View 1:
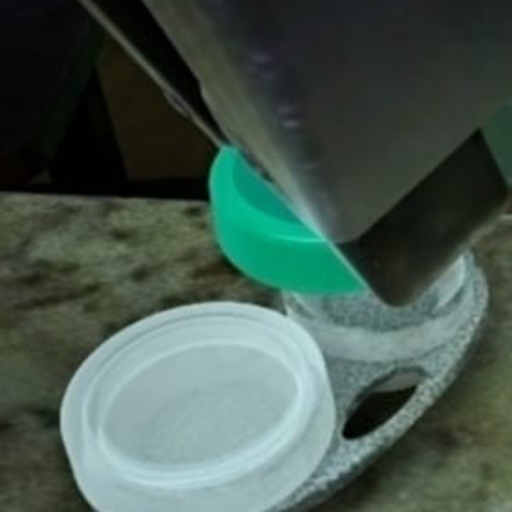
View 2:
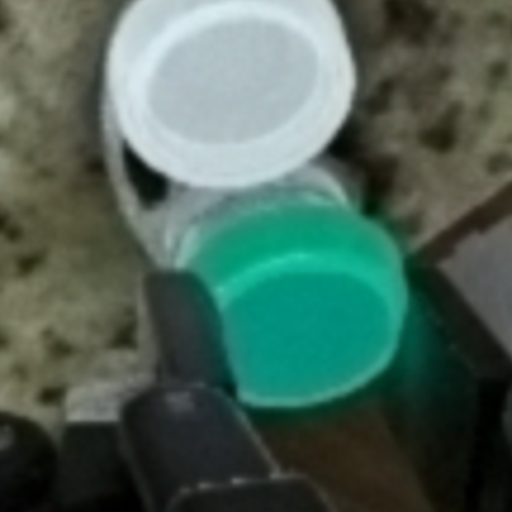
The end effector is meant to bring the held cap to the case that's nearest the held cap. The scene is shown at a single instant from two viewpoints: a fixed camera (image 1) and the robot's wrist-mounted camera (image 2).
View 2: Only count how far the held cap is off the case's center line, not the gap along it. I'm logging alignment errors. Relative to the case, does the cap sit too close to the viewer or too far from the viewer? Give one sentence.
It sits too close to the viewer.
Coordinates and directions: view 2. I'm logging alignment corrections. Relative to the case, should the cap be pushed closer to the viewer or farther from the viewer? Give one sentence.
It should be pushed farther from the viewer.
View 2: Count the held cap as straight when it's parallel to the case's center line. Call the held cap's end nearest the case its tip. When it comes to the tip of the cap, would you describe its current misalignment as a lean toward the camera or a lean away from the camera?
Away
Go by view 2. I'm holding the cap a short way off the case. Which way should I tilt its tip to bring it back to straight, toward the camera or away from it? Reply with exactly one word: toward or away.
toward
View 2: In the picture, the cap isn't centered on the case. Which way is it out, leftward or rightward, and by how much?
Rightward, 2.3 mm
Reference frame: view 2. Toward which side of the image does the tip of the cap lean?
Right
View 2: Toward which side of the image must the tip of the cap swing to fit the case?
Left
